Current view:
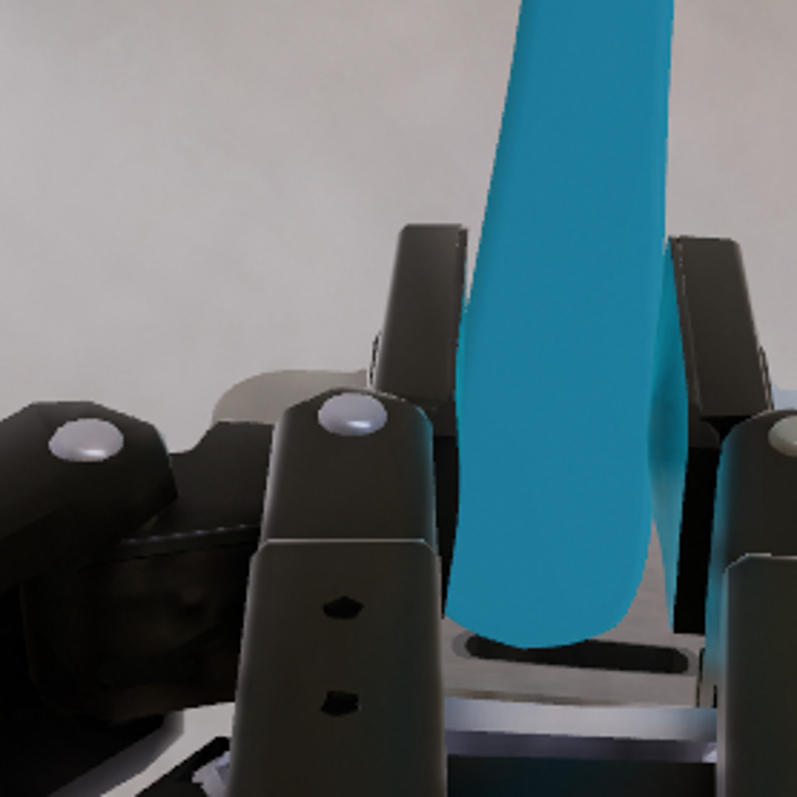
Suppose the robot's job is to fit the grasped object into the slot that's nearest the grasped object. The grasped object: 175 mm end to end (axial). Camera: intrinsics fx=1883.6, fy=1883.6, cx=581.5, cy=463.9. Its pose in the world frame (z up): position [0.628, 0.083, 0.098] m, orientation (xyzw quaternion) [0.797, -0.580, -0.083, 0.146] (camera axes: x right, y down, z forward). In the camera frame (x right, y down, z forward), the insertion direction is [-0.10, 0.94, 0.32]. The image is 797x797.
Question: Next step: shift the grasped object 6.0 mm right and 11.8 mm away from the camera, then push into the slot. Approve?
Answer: Not yet. Tilt the grasped object's tail end 14 degrees away from the camera, pivoting on its leading end. Then make that move, and slide it straight in.
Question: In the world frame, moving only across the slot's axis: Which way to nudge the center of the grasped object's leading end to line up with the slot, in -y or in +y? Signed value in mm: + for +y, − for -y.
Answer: -6.6
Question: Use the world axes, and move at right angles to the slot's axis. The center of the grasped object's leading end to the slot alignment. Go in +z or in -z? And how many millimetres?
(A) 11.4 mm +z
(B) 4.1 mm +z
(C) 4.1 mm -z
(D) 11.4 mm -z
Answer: D
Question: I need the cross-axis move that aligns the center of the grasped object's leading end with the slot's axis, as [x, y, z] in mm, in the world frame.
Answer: [1.5, -6.6, -11.4]
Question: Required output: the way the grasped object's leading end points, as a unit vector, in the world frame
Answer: [-0.94, -0.22, -0.25]
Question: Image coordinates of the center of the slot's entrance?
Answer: (577, 652)
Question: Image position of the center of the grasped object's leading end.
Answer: (526, 636)
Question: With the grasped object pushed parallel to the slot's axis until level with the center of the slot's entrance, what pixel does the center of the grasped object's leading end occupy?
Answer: (521, 691)
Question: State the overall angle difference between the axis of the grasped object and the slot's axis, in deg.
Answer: 14
